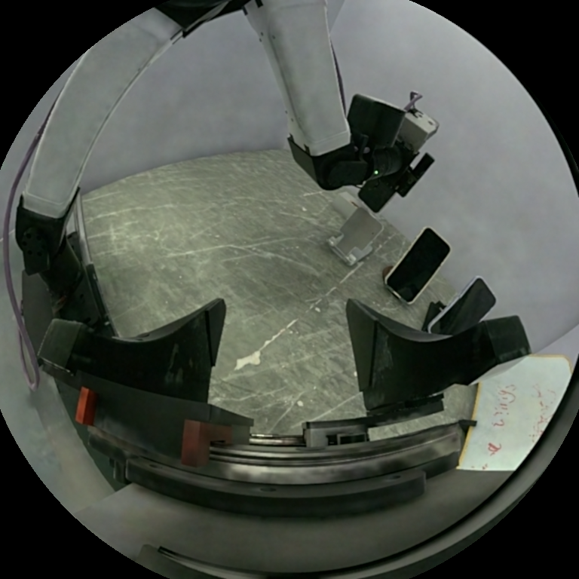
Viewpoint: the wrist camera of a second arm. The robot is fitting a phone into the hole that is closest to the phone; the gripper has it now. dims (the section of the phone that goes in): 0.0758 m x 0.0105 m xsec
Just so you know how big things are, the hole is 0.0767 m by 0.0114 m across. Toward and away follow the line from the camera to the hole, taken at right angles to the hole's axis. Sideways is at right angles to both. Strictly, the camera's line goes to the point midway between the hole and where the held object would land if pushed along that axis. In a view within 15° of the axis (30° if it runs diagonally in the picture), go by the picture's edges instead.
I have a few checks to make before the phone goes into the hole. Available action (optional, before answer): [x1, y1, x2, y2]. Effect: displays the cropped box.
[330, 140, 430, 240]
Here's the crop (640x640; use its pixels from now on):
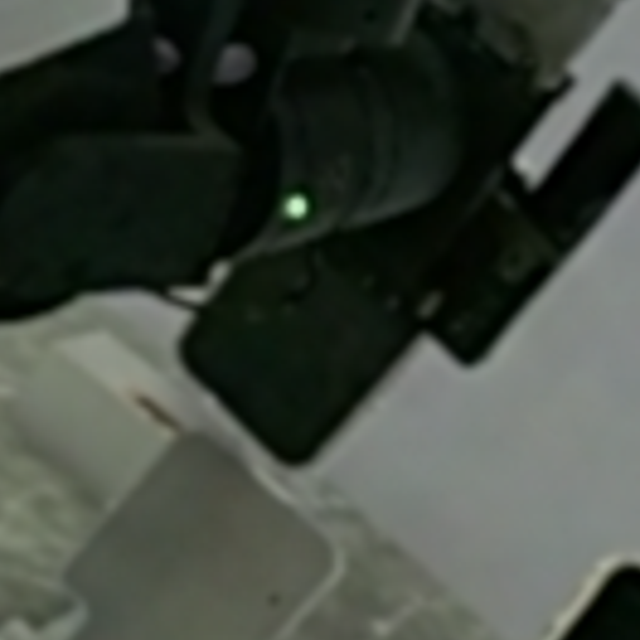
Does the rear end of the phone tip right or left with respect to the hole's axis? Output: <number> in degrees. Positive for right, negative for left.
5
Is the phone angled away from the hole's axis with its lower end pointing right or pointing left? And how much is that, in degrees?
Left, 5 degrees
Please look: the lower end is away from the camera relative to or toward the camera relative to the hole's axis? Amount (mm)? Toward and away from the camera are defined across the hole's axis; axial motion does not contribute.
Hard to tell from this view: probably between 8.0 mm toward and 12.0 mm away. A closer look or another angle would help.
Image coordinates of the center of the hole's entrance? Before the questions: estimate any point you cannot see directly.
(212, 458)
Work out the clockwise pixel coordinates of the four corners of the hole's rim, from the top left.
(131, 398), (144, 395), (293, 521), (282, 527)
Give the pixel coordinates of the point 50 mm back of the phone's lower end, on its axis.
(306, 327)
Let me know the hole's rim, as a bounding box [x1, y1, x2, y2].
[131, 395, 293, 527]
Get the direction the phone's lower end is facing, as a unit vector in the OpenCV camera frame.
[-0.37, 0.48, 0.80]
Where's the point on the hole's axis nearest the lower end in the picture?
(233, 427)
